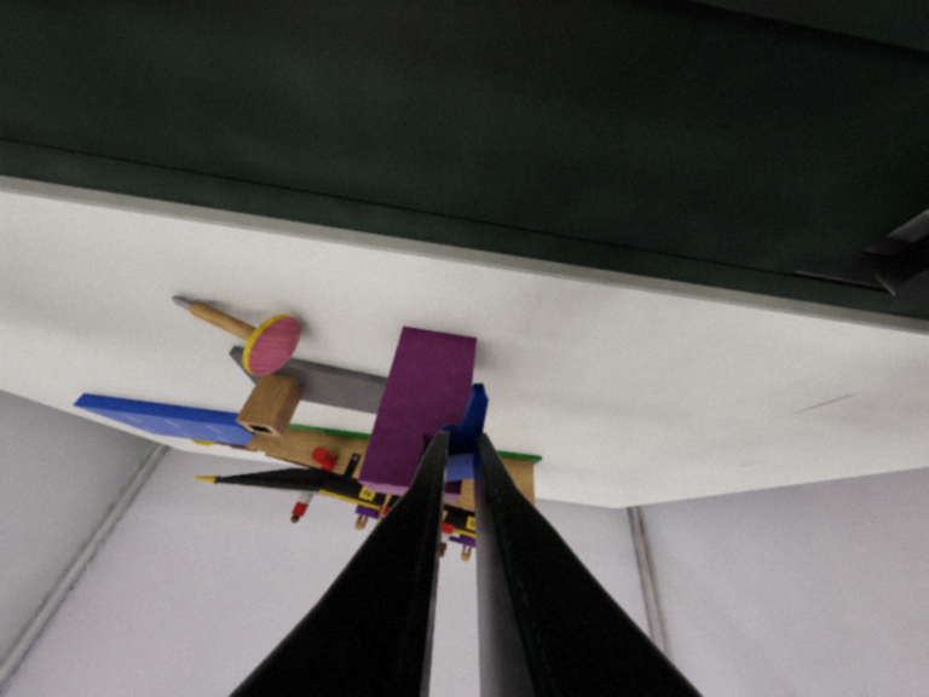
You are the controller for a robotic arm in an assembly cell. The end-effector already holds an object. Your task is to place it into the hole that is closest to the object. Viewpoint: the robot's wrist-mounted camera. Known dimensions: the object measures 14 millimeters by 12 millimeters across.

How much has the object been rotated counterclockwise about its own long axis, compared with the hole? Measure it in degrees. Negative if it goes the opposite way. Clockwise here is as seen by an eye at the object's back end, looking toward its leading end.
13

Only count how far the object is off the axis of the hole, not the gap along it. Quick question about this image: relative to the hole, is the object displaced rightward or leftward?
It's displaced rightward.

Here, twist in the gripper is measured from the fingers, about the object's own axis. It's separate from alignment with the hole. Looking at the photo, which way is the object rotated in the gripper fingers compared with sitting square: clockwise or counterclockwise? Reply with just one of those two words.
counterclockwise

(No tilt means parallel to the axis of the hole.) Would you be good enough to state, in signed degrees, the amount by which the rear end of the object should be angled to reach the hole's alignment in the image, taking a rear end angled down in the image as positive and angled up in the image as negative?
+10°

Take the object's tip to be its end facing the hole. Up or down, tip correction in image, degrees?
Up 10°

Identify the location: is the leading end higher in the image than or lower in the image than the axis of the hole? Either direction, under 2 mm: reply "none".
Lower

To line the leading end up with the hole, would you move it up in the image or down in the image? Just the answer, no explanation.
Up

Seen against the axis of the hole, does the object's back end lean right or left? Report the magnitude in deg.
4° left

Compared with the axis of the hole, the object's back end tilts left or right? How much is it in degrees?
4° left
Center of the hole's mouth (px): x=437, y=451
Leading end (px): x=459, y=465
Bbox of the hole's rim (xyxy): [418, 434, 456, 469]
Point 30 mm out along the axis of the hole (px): x=440, y=433
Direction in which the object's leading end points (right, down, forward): [-0.04, 0.69, 0.73]

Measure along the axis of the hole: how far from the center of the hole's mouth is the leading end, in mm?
Unclear when looking along the axis: roughly 0 to 15 mm. A look from the side would help.
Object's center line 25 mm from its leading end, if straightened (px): x=466, y=452
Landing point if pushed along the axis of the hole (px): x=457, y=470
